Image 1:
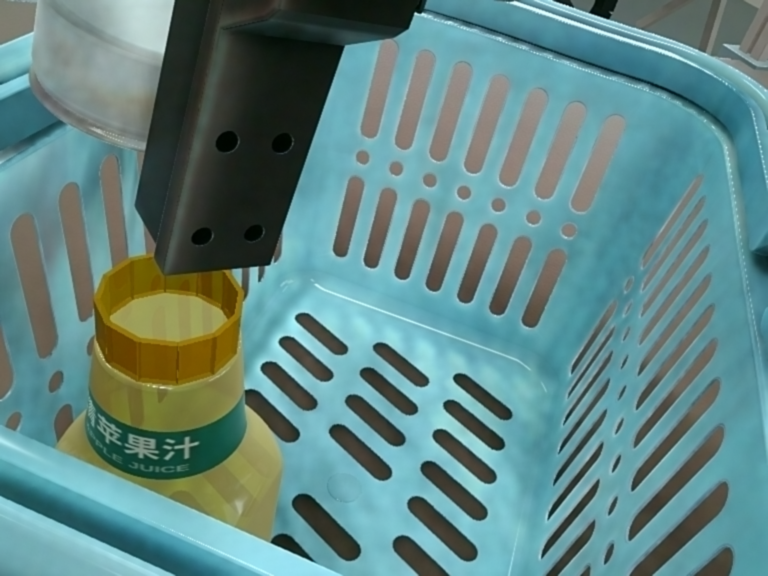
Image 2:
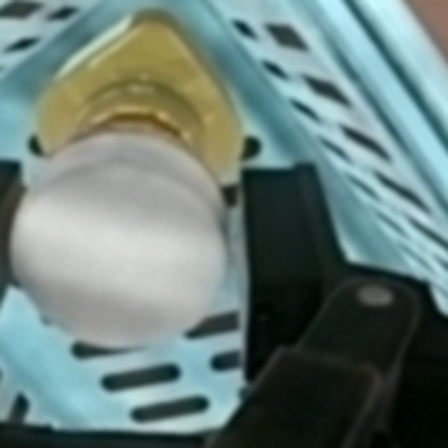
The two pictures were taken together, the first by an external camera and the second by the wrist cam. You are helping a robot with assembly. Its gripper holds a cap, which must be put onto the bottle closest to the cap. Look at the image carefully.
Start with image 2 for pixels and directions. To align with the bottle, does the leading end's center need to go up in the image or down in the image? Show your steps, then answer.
Leading end at (126, 220), bottle at (131, 183)
Gap along the axis ≈ 48.6 mm
Pushed straight on, it lands at (134, 162)
Its miss has a component of 21.7 px up in the image
Scale that way ≈ 3.92 px/mm
Offset = 21.7 / 3.92 = 5.5 mm
So: Down

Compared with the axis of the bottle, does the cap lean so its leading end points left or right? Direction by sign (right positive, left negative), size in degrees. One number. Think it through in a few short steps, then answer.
Leading end at (126, 220)
10 mm back along its center line: (121, 244)
If it were straight, that would be at (124, 236)
The difference has a component of 3.0 px left
At about 5.58 px/mm, that's 3.0 / 5.58 = 0.5 mm
Its back end leans asin(0.5 / 10) = 3° that way, so its leading end points right
So: 3

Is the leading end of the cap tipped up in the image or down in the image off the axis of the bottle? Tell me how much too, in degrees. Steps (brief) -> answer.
Leading end at (126, 220)
10 mm back along its center line: (121, 244)
If it were straight, that would be at (124, 236)
The difference has a component of 8.2 px down in the image
At about 5.22 px/mm, that's 8.2 / 5.22 = 1.6 mm
Its back end leans asin(1.6 / 10) = 9° that way, so its leading end points up in the image
So: Up, 9 degrees
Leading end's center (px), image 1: (145, 100)
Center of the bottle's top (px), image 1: (171, 295)
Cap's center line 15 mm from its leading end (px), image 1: (160, 22)
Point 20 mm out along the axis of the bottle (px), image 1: (173, 224)
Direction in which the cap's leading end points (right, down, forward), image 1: [-0.36, 0.75, 0.55]
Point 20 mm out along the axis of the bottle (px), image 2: (128, 206)
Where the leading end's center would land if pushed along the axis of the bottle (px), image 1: (146, 298)

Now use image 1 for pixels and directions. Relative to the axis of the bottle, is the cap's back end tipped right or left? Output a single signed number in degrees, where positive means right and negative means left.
10

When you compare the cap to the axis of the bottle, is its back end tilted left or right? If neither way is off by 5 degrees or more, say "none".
Right

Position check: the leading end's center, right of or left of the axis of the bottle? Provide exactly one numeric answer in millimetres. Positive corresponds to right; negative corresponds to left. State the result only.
-5.5
